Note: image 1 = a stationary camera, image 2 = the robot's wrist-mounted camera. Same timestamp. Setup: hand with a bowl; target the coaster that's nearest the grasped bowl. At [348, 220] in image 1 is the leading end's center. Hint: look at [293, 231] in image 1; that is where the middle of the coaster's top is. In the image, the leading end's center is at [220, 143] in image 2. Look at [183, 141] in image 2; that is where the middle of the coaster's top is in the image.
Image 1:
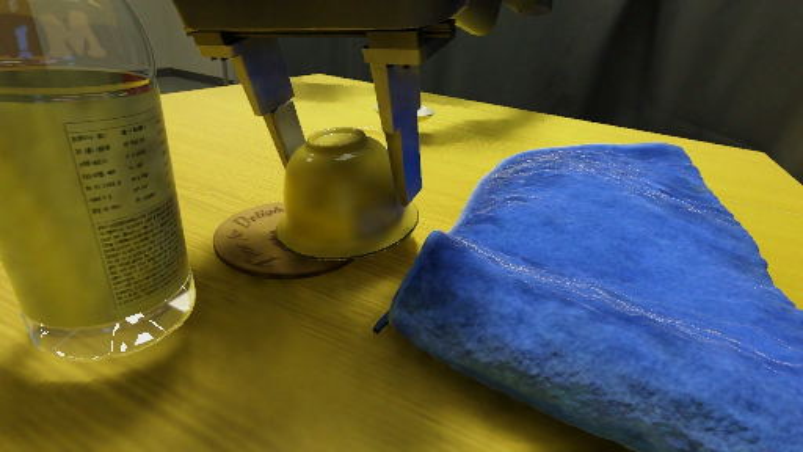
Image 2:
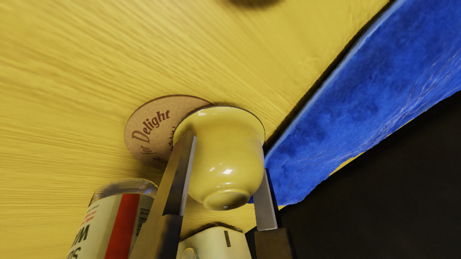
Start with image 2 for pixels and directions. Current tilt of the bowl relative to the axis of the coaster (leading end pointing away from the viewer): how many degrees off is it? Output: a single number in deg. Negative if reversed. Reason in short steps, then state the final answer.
Leading end at [220, 143]
50 mm back along its center line: [226, 193]
If it were straight, that would be at [236, 190]
The difference has a component of 0.6 px away from the viewer
At about 0.62 px/mm, that's 0.6 / 0.62 = 1.0 mm
Its tail end leans asin(1.0 / 50) = 1° that way, so its leading end points toward the viewer
So: -1
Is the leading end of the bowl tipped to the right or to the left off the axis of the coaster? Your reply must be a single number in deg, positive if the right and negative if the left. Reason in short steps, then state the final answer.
Leading end at [220, 143]
50 mm back along its center line: [226, 193]
If it were straight, that would be at [236, 190]
The difference has a component of 10.7 px to the left
At about 1.35 px/mm, that's 10.7 / 1.35 = 7.9 mm
Its tail end leans asin(7.9 / 50) = 9° that way, so its leading end points to the right
So: 9
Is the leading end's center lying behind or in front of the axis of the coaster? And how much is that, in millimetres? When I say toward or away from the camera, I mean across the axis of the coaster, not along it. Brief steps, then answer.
Image 2: leading end at [220, 143], coaster at [183, 141]
Image 1: leading end at [348, 220], coaster at [293, 231]
Let g be the gap along the axis, d the offset away from image 2's camera, and s the offset to the right in image 2
s ≈ 34.7 mm
In image 2 it looks 5.7 mm out along the axis: 0.68 g + 0.72 d - 0.13 s = 5.7
In image 1 it looks 6.1 mm out along the axis: 0.88 g - 0.48 d - 0.01 s = 6.1
Solving: g = 9.9 mm, d = 4.8 mm
So: 4.8 mm behind
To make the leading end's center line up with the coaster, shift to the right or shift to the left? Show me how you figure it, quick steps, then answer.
Leading end at [220, 143], coaster at [183, 141]
Gap along the axis ≈ 9.8 mm
Pushed straight on, it lands at [218, 137]
Its miss has a component of 34.8 px to the right
Scale that way ≈ 1.0 px/mm
Offset = 34.8 / 1.0 = 34.8 mm
So: left
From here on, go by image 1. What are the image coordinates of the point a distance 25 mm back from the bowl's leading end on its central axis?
[343, 184]
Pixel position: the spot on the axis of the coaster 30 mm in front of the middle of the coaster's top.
[291, 188]
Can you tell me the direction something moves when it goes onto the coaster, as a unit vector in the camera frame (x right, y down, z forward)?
[-0.09, 0.88, 0.46]
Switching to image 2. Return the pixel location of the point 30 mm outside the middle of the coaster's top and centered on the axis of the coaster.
[185, 166]
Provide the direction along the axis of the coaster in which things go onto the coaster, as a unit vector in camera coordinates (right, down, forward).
[-0.29, -0.62, 0.73]
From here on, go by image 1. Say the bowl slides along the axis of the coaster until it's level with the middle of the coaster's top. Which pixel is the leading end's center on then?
[348, 233]
